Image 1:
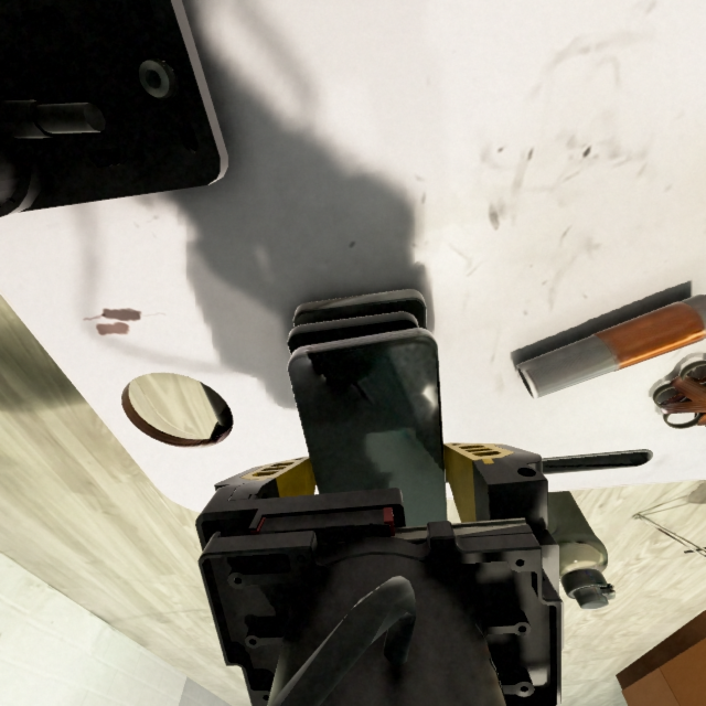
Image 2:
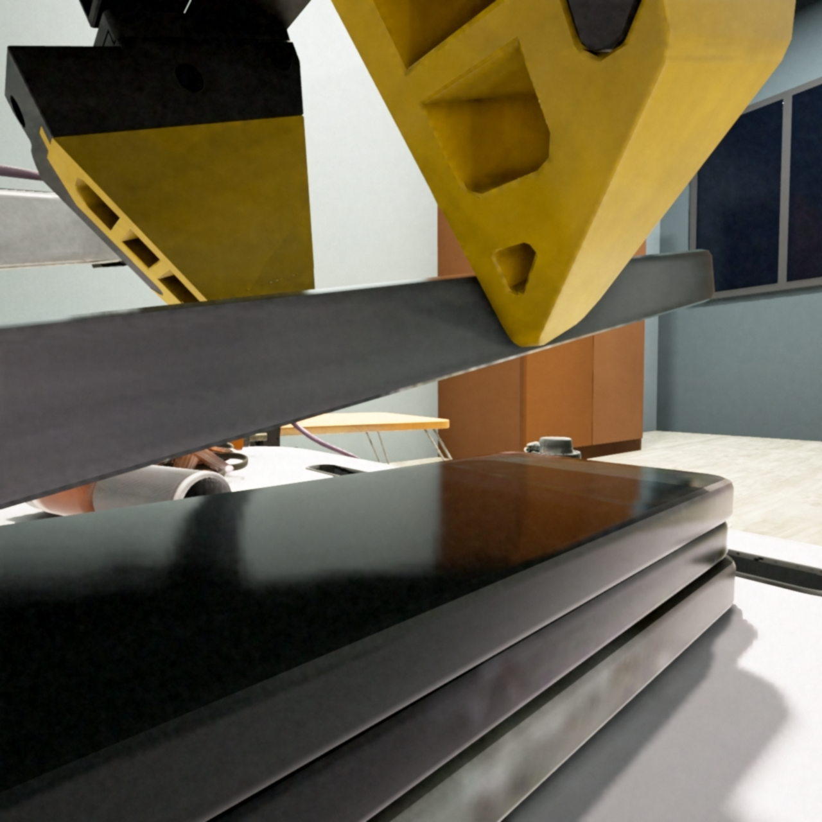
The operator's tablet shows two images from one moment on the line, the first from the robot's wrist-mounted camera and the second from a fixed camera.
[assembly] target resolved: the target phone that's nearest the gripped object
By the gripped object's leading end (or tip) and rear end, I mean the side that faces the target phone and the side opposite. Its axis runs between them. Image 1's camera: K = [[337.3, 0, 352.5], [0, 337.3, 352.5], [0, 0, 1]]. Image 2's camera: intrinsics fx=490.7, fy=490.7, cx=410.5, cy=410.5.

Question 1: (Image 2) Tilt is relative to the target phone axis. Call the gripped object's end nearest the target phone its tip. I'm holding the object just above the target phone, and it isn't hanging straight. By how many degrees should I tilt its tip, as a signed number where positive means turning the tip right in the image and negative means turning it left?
-10.3°

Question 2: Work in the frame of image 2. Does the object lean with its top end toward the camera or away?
toward

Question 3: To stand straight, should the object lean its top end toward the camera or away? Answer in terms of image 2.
away

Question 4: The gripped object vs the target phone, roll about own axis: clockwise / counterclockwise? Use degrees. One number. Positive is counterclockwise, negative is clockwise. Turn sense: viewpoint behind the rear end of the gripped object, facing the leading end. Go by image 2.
-0.9

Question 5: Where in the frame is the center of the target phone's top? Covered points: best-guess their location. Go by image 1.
(369, 427)

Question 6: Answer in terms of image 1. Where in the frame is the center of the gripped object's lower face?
(377, 455)

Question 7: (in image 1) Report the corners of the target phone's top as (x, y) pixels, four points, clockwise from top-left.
(283, 336), (419, 317), (429, 489), (338, 498)

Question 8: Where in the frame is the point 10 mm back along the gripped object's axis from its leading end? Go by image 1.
(378, 467)

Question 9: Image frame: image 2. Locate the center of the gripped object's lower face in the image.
(386, 366)

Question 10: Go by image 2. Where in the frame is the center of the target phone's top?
(417, 500)

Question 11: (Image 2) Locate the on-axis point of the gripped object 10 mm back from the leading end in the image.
(376, 316)

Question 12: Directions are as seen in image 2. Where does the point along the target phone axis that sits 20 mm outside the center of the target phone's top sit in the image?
(417, 401)

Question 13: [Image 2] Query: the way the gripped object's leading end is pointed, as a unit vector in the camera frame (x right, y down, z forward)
[0.18, 0.97, 0.17]

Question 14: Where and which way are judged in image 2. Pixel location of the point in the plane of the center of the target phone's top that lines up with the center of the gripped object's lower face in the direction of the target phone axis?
(387, 501)

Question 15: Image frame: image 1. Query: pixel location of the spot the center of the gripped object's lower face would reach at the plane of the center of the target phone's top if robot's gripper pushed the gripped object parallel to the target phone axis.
(374, 421)

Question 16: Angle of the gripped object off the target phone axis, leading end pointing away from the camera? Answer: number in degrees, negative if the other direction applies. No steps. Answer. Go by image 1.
12.4

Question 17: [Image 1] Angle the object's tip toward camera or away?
toward
